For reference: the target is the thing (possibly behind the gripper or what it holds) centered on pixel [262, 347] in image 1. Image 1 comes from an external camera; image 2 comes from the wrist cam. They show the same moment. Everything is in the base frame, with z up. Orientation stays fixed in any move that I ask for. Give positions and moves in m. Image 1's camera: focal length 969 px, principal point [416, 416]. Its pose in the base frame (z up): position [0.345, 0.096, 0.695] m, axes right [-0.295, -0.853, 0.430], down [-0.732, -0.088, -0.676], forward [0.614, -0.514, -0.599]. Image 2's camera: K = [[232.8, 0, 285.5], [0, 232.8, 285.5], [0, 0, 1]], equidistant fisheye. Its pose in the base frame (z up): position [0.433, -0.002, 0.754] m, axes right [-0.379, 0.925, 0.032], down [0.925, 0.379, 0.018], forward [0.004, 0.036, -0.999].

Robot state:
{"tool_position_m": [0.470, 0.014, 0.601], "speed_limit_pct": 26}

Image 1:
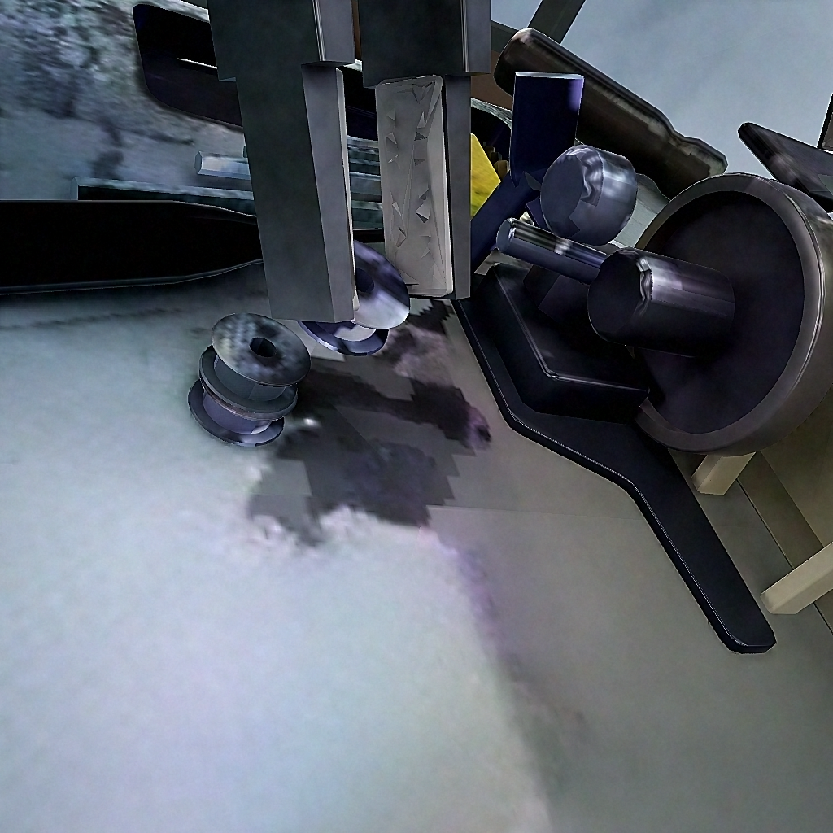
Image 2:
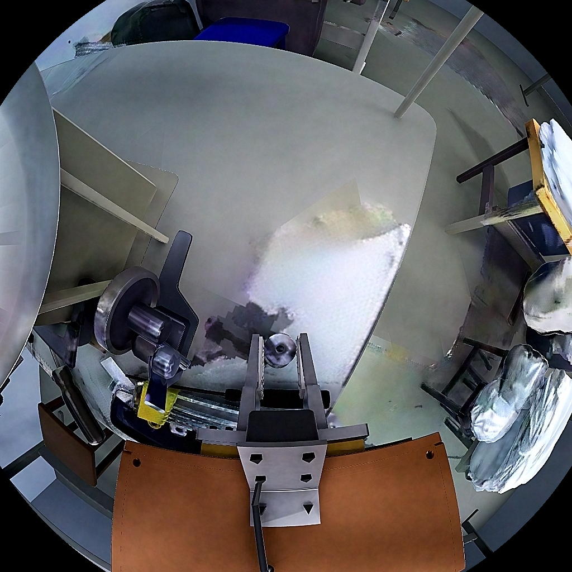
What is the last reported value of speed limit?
26%
